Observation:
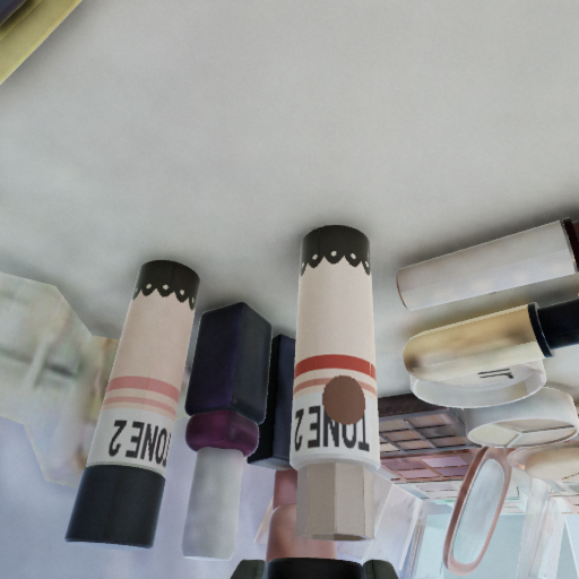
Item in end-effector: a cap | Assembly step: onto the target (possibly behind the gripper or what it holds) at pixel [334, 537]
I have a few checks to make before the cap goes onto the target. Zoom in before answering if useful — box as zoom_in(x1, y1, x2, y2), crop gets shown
zoom_in(200, 379, 400, 579)
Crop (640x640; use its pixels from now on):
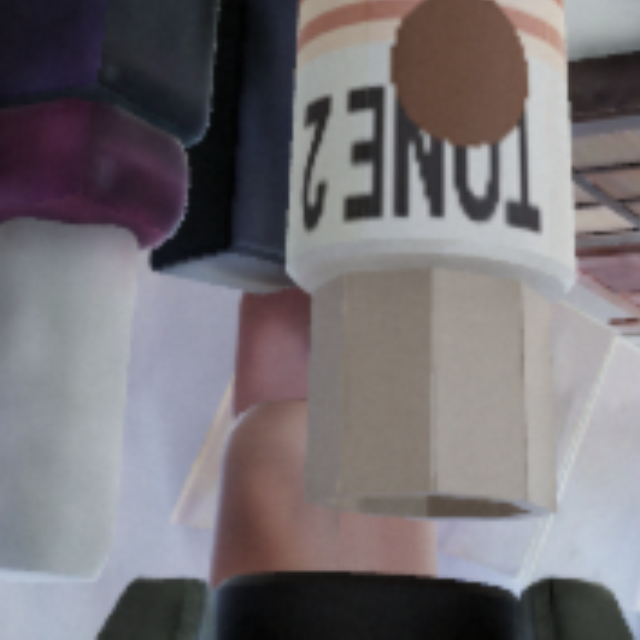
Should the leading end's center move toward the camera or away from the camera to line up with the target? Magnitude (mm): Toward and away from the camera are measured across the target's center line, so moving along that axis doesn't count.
toward, 7.2 mm
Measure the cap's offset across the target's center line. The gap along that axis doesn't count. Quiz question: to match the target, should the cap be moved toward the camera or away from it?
Toward it
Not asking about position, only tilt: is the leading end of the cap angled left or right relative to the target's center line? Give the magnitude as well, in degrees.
left, 1°
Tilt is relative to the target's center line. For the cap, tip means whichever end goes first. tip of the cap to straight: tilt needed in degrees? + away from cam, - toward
-2°
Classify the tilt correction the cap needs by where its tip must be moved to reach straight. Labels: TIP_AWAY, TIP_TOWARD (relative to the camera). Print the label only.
TIP_TOWARD
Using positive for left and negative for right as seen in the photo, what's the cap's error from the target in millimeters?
+3.8 mm
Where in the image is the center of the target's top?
(430, 507)
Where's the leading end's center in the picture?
(368, 588)
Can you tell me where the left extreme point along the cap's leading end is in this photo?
(213, 581)
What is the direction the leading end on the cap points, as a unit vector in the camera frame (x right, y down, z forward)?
[0.04, -0.82, 0.57]
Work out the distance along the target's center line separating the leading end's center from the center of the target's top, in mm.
4.0 mm
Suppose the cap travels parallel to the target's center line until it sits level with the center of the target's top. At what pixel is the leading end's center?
(369, 516)
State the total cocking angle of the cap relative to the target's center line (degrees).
2°
